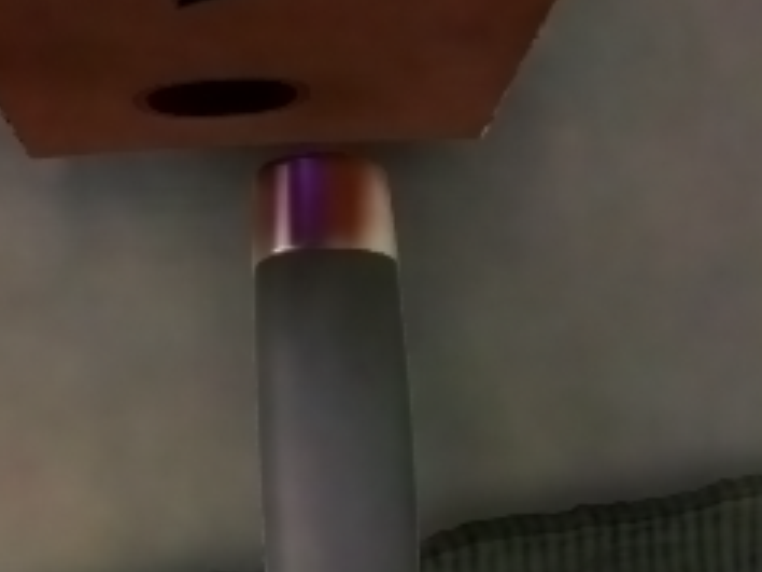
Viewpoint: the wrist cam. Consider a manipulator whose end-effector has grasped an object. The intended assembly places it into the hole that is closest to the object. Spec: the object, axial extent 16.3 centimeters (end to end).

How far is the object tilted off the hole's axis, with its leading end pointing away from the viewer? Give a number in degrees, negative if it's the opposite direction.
19.1
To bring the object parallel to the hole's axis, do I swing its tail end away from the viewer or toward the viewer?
away
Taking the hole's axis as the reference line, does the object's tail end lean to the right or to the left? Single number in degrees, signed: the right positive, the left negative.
-0.4
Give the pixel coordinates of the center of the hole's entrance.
[222, 98]
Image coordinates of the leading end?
[319, 174]
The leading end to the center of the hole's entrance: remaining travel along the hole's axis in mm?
9.4 mm
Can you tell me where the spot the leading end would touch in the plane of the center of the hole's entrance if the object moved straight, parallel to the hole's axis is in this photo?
[314, 92]
